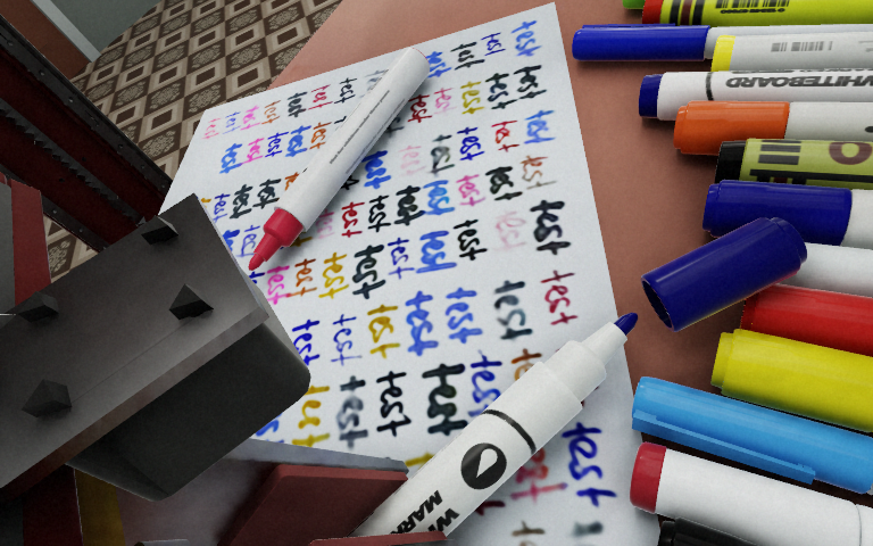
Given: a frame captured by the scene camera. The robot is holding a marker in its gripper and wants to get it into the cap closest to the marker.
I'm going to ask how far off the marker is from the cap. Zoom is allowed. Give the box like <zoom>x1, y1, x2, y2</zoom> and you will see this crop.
<zoom>500, 210, 720, 430</zoom>
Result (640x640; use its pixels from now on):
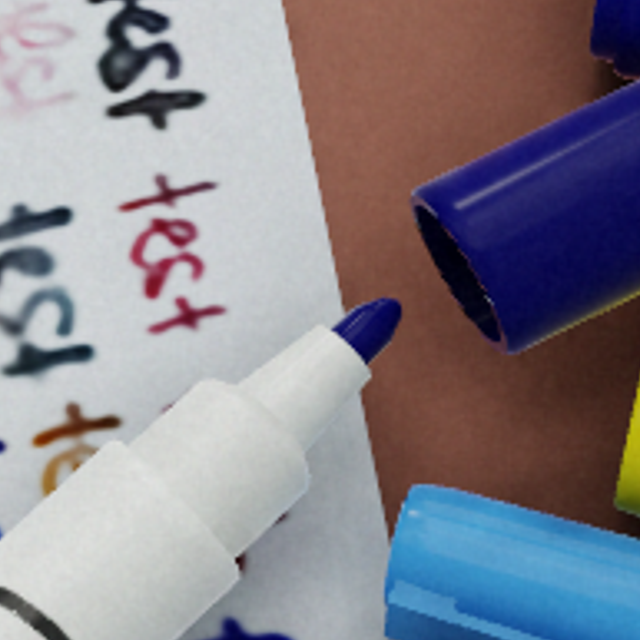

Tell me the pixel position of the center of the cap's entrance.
(456, 273)

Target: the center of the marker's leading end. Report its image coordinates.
(399, 300)

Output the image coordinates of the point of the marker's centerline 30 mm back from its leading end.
(149, 530)

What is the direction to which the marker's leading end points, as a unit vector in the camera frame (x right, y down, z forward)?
[0.75, -0.66, 0.06]

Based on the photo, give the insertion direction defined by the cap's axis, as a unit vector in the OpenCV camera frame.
[0.87, -0.46, -0.16]

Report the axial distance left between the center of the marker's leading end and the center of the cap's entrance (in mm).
5.3 mm

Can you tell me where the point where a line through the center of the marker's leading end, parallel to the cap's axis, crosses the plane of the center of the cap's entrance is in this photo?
(456, 272)

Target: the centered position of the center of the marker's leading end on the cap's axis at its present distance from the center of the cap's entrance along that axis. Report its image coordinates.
(400, 301)

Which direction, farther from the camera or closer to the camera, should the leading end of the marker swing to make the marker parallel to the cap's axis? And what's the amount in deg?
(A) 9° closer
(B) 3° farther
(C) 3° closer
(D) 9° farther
A

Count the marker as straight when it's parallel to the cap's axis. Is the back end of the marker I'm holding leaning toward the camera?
Yes.

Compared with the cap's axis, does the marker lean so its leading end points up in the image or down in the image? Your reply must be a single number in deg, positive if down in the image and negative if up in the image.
-16

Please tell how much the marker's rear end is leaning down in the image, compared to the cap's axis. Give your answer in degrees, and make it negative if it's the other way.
+16
